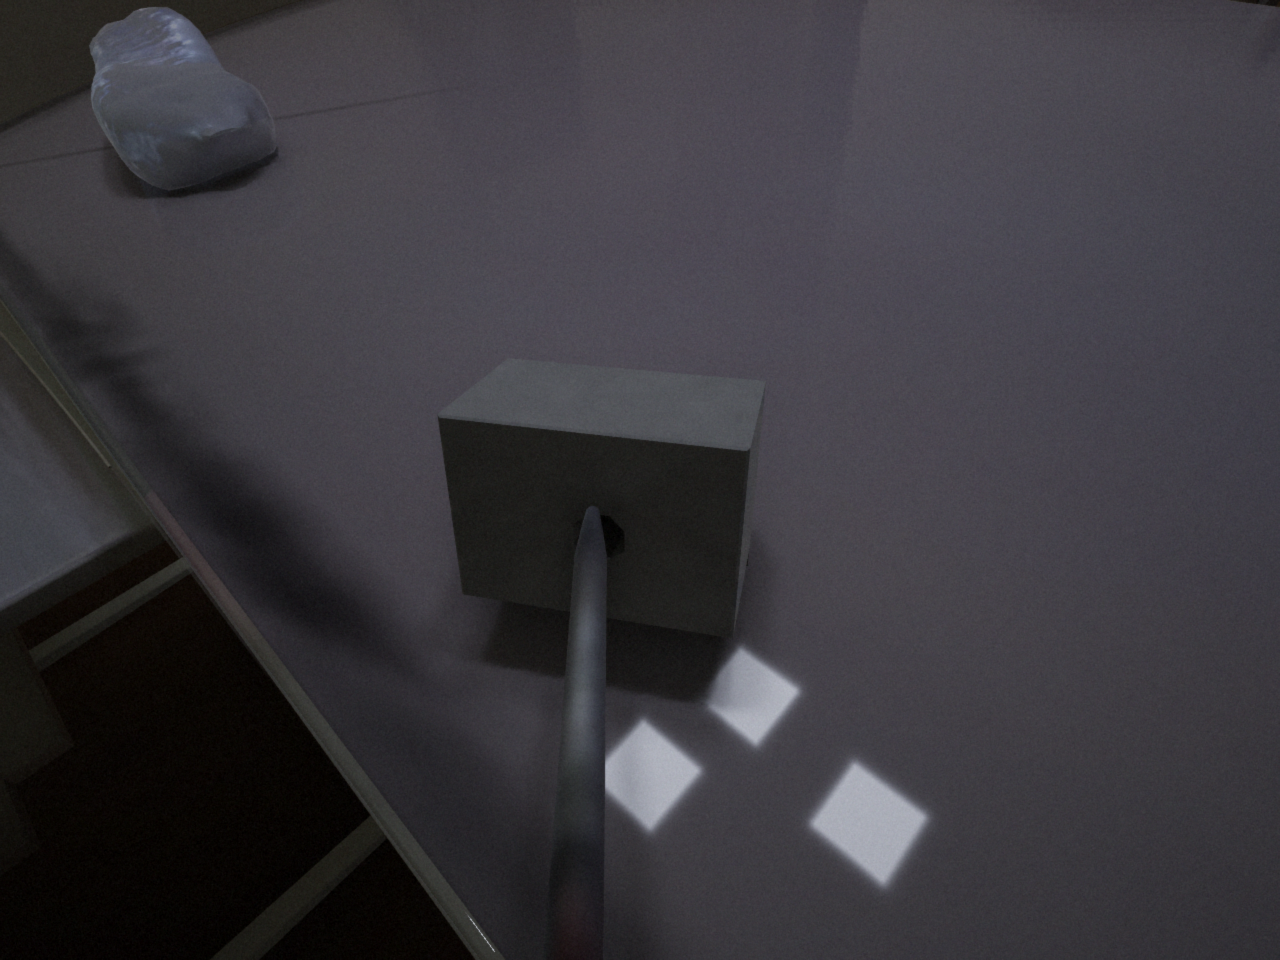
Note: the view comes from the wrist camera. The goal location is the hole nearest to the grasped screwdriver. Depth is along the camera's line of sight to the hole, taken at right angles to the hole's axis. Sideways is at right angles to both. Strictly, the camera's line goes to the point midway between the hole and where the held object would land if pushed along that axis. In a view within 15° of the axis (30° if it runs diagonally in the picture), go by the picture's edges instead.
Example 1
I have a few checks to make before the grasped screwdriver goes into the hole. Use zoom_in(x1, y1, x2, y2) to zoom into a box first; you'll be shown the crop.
zoom_in(450, 380, 690, 620)
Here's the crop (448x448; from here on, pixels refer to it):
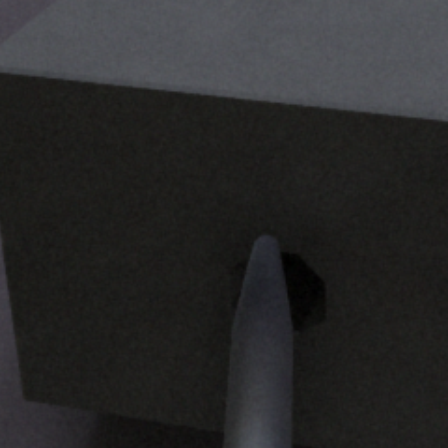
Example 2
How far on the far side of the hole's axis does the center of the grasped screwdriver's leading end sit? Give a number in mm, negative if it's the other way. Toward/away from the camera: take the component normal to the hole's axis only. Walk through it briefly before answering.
Leading end at (266, 243), hole at (277, 294)
Gap along the axis ≈ 4.0 mm
Pushed straight in, it lands at (276, 226)
Its miss has a component of 59.3 px nearer to the camera
Scale that way ≈ 7.0 px/mm
Offset = 59.3 / 7.0 = 8.5 mm
So: -8.5
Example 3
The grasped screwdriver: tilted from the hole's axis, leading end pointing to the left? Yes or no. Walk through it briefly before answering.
Leading end at (266, 243)
20 mm back along its center line: (262, 350)
If it were straight, that would be at (207, 343)
The difference has a component of 51.0 px to the right
At about 10.1 px/mm, that's 51.0 / 10.1 = 5.0 mm
Its rear end leans asin(5.0 / 20) = 14° that way, so its leading end points to the left
So: Yes
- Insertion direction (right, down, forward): [0.23, -0.46, 0.86]
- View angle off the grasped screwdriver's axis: 32°
